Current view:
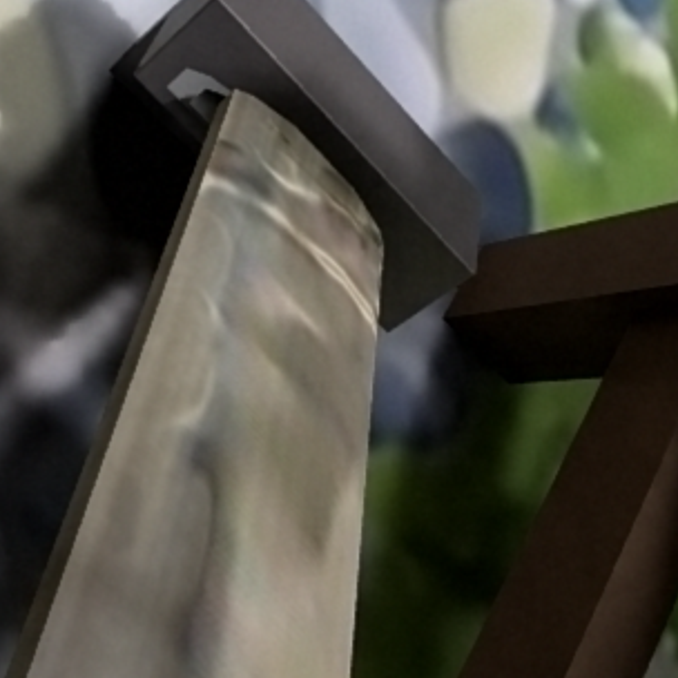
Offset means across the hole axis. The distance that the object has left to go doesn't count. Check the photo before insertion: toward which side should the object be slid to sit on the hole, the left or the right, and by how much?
The left, 6.2 mm

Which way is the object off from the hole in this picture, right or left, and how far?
Right, 6.2 mm

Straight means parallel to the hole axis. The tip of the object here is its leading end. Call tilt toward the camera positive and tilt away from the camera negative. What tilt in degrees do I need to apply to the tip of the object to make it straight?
+5°

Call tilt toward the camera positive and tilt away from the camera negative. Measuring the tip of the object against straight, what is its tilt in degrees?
-5°

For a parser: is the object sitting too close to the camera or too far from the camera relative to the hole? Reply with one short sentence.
It is too close to the camera.

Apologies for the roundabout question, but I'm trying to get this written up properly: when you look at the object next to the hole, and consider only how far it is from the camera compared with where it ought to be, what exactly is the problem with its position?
It's too close to the camera

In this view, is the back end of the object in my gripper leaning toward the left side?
No

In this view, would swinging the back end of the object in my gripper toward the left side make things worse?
No

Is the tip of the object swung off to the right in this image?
No.
